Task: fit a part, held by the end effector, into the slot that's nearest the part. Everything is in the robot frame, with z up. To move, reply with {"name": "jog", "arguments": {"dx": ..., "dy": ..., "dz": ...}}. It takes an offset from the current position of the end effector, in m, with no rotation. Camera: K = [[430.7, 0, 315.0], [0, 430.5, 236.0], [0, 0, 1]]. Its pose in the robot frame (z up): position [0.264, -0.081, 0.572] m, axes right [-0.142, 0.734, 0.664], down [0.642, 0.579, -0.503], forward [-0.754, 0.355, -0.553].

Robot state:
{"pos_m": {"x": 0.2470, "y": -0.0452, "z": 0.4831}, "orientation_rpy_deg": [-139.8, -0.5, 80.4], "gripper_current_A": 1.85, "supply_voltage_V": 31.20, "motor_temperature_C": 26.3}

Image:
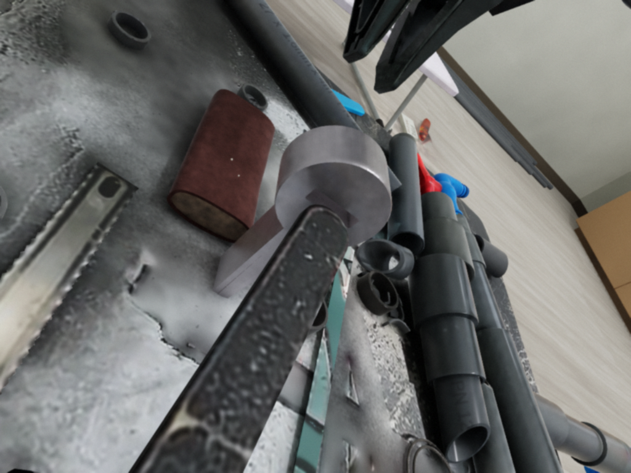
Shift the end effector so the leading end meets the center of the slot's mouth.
{"name": "jog", "arguments": {"dx": -0.0031, "dy": -0.0005, "dz": 0.0000}}

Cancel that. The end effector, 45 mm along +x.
{"name": "jog", "arguments": {"dx": 0.0450, "dy": 0.0000, "dz": 0.0000}}
